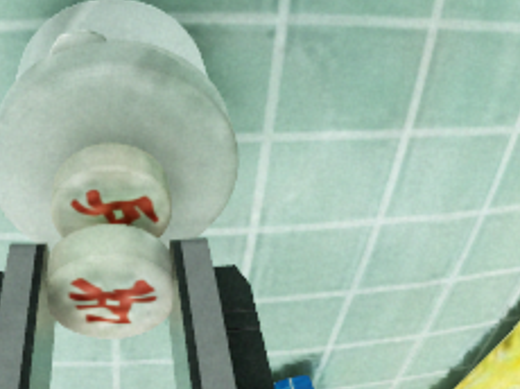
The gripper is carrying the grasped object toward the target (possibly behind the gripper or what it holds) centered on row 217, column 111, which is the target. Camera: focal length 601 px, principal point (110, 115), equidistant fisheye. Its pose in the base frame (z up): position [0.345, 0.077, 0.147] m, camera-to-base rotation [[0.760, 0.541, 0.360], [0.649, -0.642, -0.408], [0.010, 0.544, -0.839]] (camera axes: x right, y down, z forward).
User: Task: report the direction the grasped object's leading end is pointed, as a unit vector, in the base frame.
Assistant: [-0.01, 0.01, -1.00]
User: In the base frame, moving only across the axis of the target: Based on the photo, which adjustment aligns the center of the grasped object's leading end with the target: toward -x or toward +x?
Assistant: -x
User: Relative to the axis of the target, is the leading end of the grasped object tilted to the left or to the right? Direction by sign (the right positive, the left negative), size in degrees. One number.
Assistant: 0.0
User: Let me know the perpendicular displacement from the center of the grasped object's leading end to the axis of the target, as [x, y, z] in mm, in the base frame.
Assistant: [-2.6, 3.6, 0.0]
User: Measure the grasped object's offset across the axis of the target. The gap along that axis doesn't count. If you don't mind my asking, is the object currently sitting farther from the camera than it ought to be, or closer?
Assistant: farther
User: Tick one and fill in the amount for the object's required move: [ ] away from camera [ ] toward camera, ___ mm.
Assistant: Toward camera, 4 mm
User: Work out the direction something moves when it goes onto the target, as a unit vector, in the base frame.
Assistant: [0.00, 0.00, -1.00]
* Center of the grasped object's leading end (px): (109, 265)
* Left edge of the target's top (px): (50, 218)
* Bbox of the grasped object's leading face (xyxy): [46, 220, 172, 303]
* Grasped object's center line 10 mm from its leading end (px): (110, 304)
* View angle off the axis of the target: 42.7°
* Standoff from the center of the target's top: 9 mm
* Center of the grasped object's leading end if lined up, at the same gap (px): (111, 249)
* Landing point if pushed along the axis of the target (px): (109, 233)
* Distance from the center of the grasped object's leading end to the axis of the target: 4 mm
